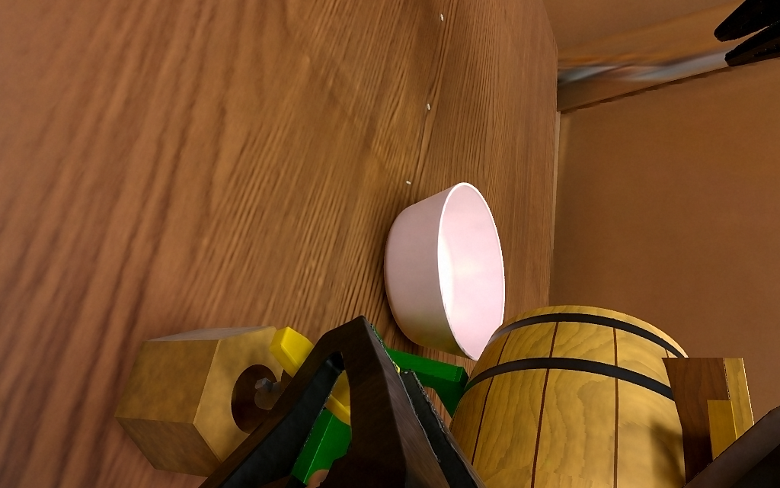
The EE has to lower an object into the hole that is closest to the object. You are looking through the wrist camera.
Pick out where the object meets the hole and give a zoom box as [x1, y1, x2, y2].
[180, 278, 390, 488]
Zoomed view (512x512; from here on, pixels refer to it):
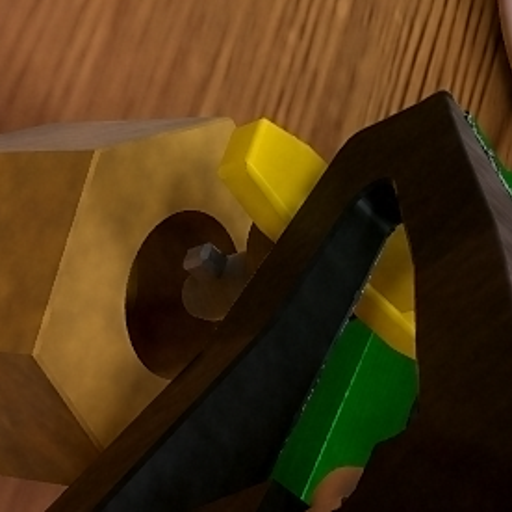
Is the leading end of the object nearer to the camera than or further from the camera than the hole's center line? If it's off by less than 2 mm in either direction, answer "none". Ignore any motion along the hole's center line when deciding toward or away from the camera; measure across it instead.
none
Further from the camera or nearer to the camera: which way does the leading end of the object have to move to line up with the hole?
Further
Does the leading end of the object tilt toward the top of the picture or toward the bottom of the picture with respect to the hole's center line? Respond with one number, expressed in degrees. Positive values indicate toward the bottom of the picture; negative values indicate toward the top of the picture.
+14.2
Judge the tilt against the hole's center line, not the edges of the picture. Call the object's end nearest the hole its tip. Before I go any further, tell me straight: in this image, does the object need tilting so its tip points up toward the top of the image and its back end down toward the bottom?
Yes
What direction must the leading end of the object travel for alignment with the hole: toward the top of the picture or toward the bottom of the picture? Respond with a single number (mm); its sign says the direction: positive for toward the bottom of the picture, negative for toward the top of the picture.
-0.3
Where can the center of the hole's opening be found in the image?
[186, 293]
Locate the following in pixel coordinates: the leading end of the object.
[195, 296]
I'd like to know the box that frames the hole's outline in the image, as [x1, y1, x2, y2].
[125, 210, 241, 380]
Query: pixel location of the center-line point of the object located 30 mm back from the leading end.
[359, 246]
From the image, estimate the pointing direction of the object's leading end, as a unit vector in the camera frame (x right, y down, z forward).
[-0.83, 0.35, 0.44]
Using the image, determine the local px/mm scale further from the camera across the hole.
4.9
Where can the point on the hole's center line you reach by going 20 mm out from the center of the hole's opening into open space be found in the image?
[295, 299]
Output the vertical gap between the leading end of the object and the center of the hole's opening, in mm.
3.2 mm
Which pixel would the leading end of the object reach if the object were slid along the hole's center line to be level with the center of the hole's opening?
[178, 295]
